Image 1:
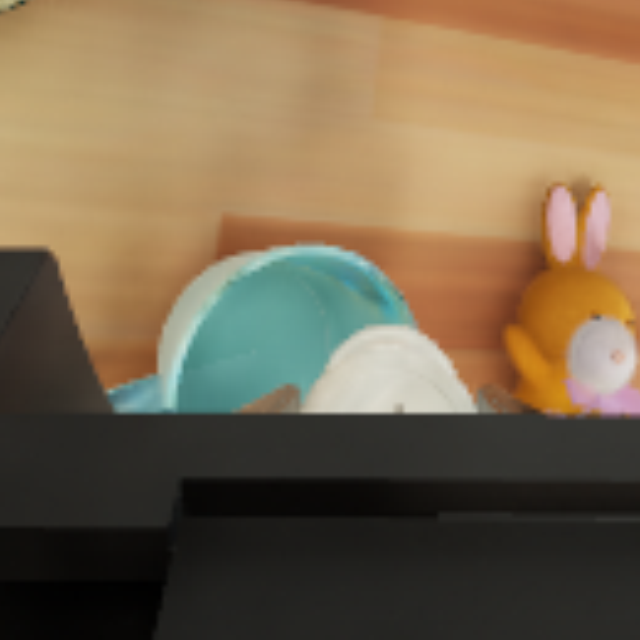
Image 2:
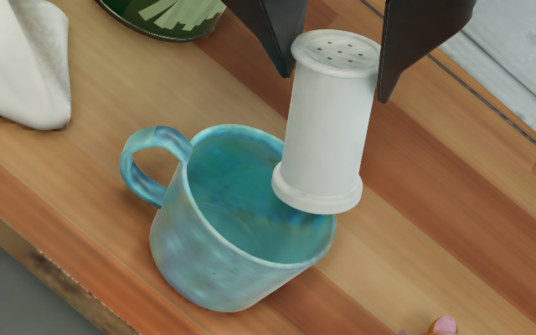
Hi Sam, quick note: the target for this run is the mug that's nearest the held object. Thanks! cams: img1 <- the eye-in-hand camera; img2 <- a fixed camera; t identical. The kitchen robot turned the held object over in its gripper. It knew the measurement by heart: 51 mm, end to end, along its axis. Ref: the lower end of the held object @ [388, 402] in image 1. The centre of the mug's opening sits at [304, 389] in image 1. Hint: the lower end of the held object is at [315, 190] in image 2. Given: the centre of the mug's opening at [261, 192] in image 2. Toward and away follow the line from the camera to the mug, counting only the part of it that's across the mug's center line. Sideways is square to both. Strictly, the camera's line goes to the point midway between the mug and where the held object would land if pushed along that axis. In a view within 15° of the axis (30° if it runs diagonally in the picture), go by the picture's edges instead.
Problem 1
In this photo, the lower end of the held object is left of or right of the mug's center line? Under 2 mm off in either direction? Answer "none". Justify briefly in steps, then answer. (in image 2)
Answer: Leading end at [315, 190], mug at [261, 192]
Gap along the axis ≈ 14.8 mm
Pushed straight in, it lands at [293, 215]
Its miss has a component of 38.7 px right
Scale that way ≈ 3.0 px/mm
Offset = 38.7 / 3.0 = 12.9 mm
So: right
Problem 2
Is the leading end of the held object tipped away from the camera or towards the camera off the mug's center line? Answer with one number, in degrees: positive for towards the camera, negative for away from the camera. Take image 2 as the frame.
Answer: 4
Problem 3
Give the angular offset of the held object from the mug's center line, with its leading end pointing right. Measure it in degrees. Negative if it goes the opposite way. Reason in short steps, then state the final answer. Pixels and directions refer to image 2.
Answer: Leading end at [315, 190]
50 mm back along its center line: [339, 52]
If it were straight, that would be at [401, 93]
The difference has a component of 73.8 px left
At about 3.32 px/mm, that's 73.8 / 3.32 = 22.2 mm
Its back end leans asin(22.2 / 50) = 26° that way, so its leading end points right
So: 26
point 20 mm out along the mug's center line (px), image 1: [340, 415]
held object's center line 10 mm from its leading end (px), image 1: [388, 410]
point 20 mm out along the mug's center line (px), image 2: [291, 157]
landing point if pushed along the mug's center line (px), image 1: [359, 384]
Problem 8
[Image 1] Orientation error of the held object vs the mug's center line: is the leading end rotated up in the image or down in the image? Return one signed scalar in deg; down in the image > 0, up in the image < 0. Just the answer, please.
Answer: 7
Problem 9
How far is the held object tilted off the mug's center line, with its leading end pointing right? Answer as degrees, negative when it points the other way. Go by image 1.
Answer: 25
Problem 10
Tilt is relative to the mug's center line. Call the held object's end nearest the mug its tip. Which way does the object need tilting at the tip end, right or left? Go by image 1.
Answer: Left
